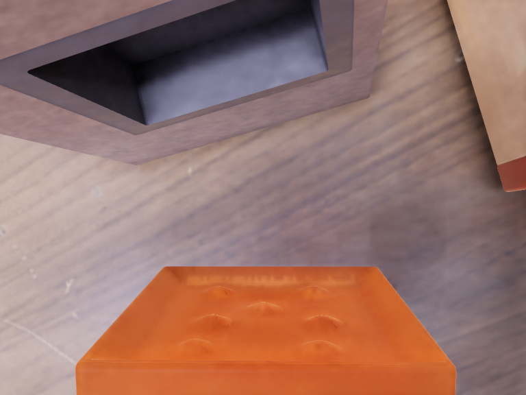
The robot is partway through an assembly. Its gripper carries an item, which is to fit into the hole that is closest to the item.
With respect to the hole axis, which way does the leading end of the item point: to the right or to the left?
right
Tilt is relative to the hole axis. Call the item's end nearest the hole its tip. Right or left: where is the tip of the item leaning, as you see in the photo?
right
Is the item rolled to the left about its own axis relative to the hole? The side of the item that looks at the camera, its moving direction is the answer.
no
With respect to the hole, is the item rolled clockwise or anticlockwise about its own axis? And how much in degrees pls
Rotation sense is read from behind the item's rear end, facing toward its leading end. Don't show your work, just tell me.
clockwise, 7°
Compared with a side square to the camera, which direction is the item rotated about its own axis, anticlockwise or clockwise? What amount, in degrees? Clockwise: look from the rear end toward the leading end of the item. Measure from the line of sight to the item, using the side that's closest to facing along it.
anticlockwise, 1°
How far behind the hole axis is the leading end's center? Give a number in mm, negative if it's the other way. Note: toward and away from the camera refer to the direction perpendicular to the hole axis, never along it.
-13.1
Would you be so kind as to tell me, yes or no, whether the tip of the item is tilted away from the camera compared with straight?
No
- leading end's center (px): (267, 300)
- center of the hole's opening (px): (207, 71)
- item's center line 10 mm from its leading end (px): (267, 350)
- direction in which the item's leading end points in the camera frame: [-0.01, -0.99, -0.12]
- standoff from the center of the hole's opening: 51.7 mm
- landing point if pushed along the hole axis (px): (204, 47)
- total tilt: 18°
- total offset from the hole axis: 13.1 mm
